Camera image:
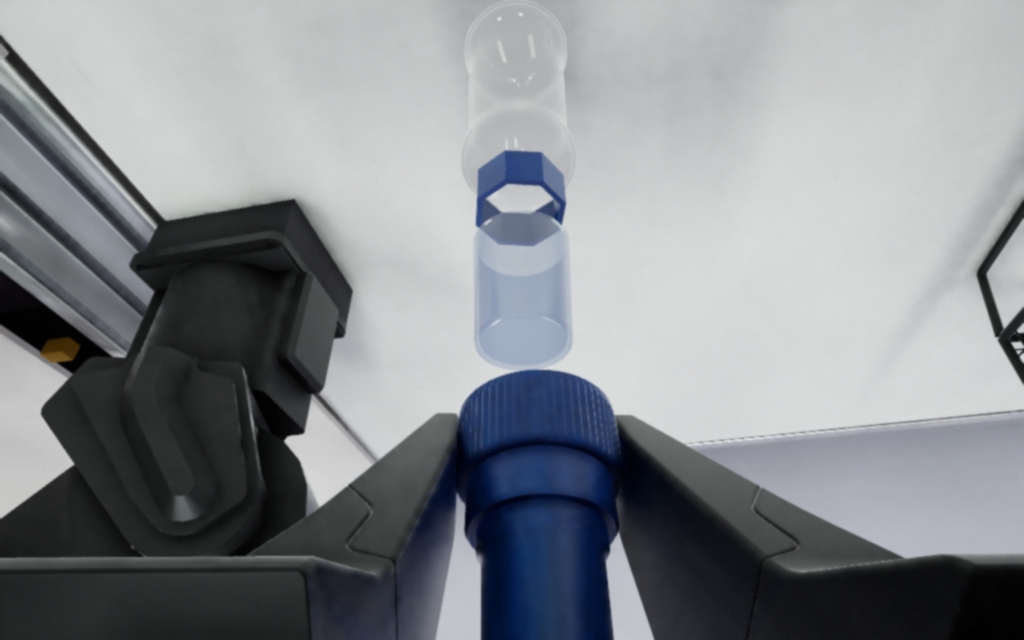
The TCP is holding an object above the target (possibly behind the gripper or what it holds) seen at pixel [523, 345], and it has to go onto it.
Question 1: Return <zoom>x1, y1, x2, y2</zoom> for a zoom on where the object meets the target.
<zoom>260, 80, 820, 640</zoom>
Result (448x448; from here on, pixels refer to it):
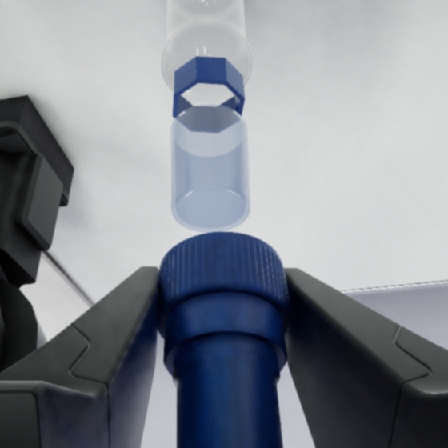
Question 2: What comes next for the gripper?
Tilt the object's tail end 11° further from the camera, pivoting on its leading end. Shift the object 2 mm to the left and 4 mm further from the camera. Then slide it straight on.
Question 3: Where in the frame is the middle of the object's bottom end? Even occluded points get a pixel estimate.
(220, 273)
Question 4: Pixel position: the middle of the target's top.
(210, 212)
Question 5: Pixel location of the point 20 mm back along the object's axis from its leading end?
(224, 354)
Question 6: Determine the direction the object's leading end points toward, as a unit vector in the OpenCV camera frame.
[-0.01, -0.67, 0.74]
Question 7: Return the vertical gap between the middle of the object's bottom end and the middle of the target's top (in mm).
20 mm
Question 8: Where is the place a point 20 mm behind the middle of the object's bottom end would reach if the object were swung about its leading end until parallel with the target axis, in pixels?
(224, 362)
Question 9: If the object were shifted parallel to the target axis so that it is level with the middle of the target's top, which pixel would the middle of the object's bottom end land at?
(218, 202)
